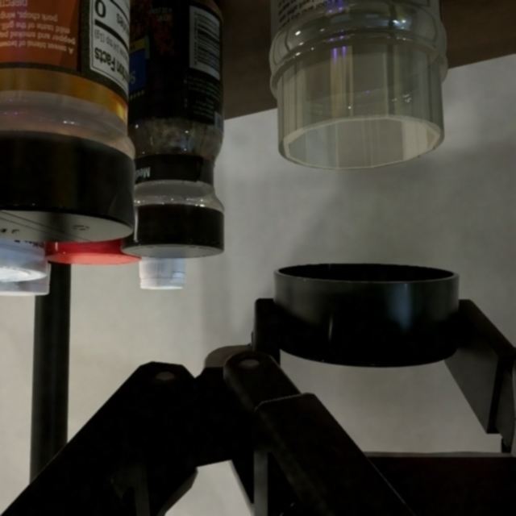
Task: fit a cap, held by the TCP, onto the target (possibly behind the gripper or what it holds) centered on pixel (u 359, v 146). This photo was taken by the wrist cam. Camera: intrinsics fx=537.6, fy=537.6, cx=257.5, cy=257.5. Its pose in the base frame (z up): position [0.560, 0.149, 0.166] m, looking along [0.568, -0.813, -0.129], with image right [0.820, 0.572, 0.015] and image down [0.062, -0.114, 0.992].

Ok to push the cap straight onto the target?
Not yet. Tilt the cap's rear end 3.1° right and 11.7° to the near side, pivoting on its leading end. Move the cap 2 mm to the far side. Then slide it straight on.
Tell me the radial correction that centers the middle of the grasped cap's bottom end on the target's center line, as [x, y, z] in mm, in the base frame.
[1.5, -1.1, 0.0]
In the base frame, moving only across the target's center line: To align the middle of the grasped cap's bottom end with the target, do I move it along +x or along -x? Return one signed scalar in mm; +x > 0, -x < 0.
2
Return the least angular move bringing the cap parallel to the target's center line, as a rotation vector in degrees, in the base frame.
[-10, -6, 0]
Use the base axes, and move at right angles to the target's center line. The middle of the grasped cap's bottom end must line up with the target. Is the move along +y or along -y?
-y
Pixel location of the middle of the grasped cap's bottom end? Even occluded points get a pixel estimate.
(363, 271)
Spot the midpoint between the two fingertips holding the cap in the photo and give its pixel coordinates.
(359, 325)
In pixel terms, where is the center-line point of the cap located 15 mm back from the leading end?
(362, 320)
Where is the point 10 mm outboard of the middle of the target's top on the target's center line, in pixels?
(360, 177)
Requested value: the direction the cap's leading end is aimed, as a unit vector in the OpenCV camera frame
[0.00, -1.00, -0.08]
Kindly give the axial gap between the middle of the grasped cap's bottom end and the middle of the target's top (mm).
39
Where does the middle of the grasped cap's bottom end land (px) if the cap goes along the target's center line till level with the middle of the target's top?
(358, 144)
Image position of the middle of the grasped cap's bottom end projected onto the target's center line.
(364, 271)
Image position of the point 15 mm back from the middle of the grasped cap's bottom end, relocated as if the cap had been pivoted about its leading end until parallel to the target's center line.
(365, 321)
